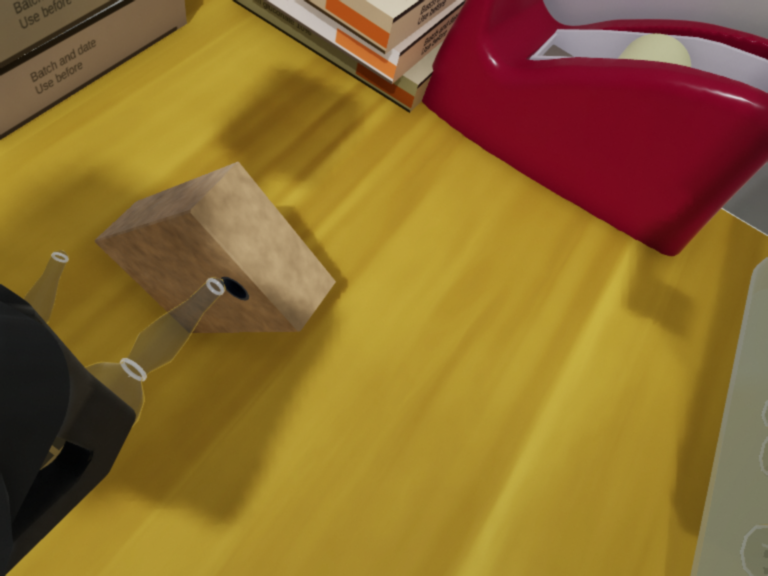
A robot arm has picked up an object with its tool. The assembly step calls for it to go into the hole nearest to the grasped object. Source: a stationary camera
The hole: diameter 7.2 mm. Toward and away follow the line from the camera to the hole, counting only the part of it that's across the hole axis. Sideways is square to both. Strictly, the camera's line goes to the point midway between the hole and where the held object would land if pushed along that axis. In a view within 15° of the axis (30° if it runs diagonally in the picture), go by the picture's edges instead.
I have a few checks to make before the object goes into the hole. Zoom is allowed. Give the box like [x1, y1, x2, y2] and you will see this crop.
[90, 190, 280, 380]
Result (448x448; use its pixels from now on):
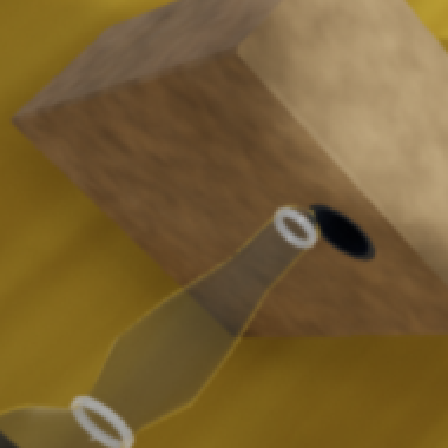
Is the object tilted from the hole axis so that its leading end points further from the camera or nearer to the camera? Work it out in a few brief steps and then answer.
If it were straight, the object would be seen about 67° from end-on
It's seen about 59° from end-on
Its rear end leans 67 - 59 = 8° nearer to the camera, so its leading end points further from the camera
Answer: further
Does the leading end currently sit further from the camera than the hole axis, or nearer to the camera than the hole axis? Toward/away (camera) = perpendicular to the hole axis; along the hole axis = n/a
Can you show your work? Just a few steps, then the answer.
Leading end at [312, 210], hole at [341, 232]
Gap along the axis ≈ 1.1 mm
Pushed straight in, it lands at [318, 203]
Its miss has a component of 8.9 px nearer to the camera
Scale that way ≈ 3.7 px/mm
Offset = 8.9 / 3.7 = 2.4 mm
Answer: nearer
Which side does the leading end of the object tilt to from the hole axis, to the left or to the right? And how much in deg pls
right, 3°
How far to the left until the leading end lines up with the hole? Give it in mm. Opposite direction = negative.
-3.9
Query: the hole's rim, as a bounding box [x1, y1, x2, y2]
[314, 209, 368, 255]
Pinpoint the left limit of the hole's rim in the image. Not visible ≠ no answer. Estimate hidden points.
[315, 212]
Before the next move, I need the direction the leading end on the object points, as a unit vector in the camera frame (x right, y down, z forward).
[0.44, -0.63, 0.64]
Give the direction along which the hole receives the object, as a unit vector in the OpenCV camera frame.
[0.46, -0.71, 0.53]
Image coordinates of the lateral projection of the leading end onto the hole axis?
[335, 240]
